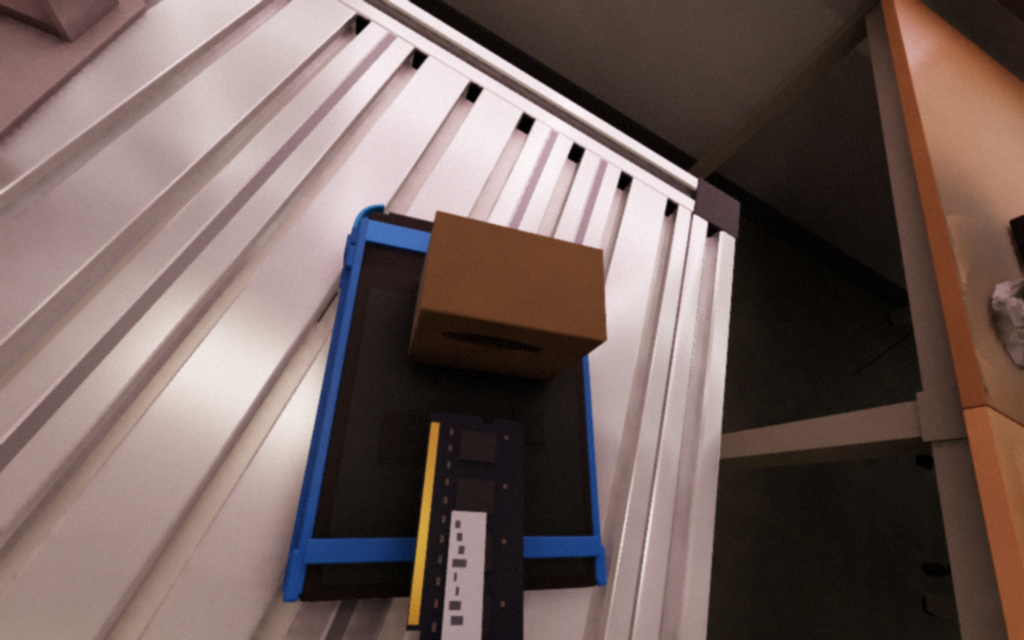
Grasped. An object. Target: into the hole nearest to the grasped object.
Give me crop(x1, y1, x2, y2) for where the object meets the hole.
crop(170, 170, 640, 640)
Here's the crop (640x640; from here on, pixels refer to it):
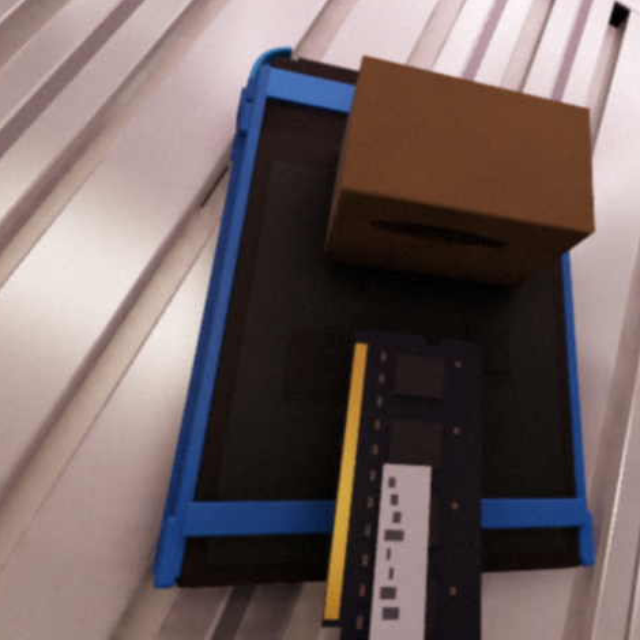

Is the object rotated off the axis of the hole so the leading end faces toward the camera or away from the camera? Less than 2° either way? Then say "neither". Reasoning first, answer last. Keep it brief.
Leading end at [420, 336]
50 mm back along its center line: [405, 592]
If it were straight, that would be at [398, 588]
The difference has a component of 5.0 px toward the camera
At about 0.92 px/mm, that's 5.0 / 0.92 = 5.4 mm
Its back end leans asin(5.4 / 50) = 6° that way, so its leading end points away from the camera
=> Away

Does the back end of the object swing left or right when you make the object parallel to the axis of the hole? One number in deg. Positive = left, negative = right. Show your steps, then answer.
Leading end at [420, 336]
50 mm back along its center line: [405, 592]
If it were straight, that would be at [398, 588]
The difference has a component of 7.2 px right
At about 5.17 px/mm, that's 7.2 / 5.17 = 1.4 mm
Its back end leans asin(1.4 / 50) = 2° that way, so its leading end points left
=> 2

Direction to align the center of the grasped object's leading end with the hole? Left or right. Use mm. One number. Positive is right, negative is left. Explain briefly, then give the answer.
Leading end at [420, 336], hole at [440, 234]
Gap along the axis ≈ 25.2 mm
Pushed straight in, it lands at [428, 237]
Its miss has a component of 11.9 px left
Scale that way ≈ 3.98 px/mm
Offset = 11.9 / 3.98 = 3.0 mm
=> 3.0

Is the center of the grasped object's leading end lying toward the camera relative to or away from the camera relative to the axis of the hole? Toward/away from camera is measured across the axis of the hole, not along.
Away
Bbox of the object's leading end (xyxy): [355, 328, 481, 344]
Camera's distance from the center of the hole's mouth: 14.6 cm
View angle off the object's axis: 72°
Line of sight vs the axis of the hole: 68°
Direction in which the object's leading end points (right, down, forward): [0.02, -0.85, 0.52]
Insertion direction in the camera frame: [0.05, -0.90, 0.43]
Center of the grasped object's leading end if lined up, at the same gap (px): [433, 335]
